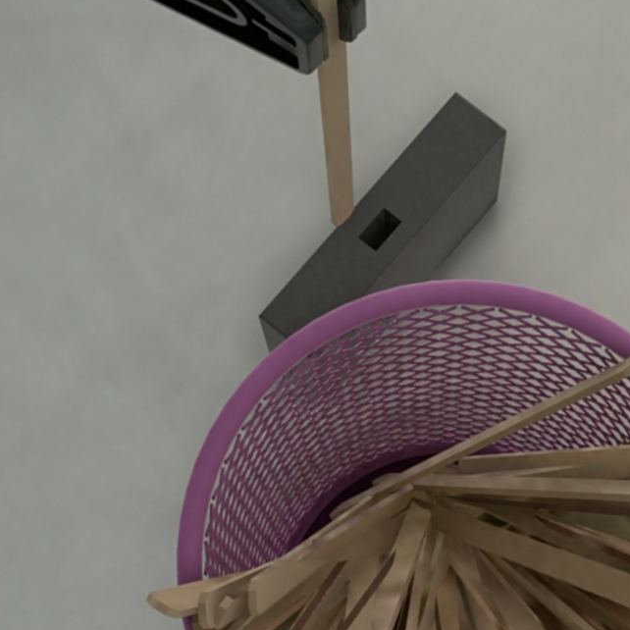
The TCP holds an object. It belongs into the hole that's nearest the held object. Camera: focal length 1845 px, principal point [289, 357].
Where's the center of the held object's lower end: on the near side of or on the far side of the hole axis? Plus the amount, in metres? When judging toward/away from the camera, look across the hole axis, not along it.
near side, 0.0051 m

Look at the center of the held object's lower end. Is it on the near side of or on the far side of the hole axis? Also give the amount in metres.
near side, 0.0051 m

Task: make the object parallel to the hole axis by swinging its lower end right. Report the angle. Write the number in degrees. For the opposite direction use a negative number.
1

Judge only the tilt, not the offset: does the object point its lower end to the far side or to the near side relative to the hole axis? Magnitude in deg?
far side, 2 degrees
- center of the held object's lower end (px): [342, 218]
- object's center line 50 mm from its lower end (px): [336, 127]
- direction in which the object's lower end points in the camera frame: [0.05, 0.21, 0.98]
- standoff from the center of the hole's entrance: 0.0244 m
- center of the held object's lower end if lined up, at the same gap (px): [377, 188]
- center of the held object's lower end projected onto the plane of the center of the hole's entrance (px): [347, 257]
